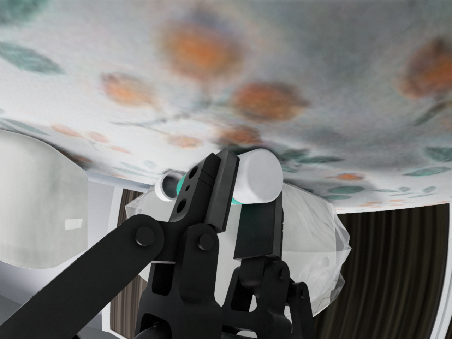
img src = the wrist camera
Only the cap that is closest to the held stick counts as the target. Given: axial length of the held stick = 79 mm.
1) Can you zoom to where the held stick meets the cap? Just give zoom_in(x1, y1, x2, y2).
zoom_in(120, 140, 220, 240)
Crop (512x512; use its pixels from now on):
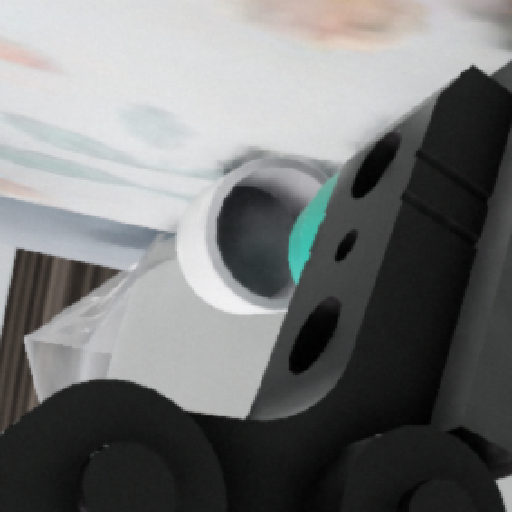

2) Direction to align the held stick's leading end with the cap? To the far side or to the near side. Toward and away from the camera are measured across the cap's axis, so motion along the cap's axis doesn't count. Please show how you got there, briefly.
Leading end at [350, 255], cap at [281, 233]
Gap along the axis ≈ 14.4 mm
Pushed straight in, it lands at [319, 261]
Its miss has a component of 29.9 px to the far side
Scale that way ≈ 6.1 px/mm
Offset = 29.9 / 6.1 = 4.9 mm
Answer: near side

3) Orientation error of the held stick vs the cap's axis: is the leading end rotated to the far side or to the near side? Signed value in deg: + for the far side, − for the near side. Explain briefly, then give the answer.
Leading end at [350, 255]
10 mm back along its center line: [381, 249]
If it were straight, that would be at [375, 249]
The difference has a component of 6.0 px to the far side
At about 6.84 px/mm, that's 6.0 / 6.84 = 0.9 mm
Its back end leans asin(0.9 / 10) = 5° that way, so its leading end points to the near side
Answer: -5
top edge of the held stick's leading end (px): [333, 189]
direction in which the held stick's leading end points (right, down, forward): [-0.57, 0.16, 0.81]
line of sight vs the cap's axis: 17 degrees
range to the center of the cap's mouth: 17.0 cm
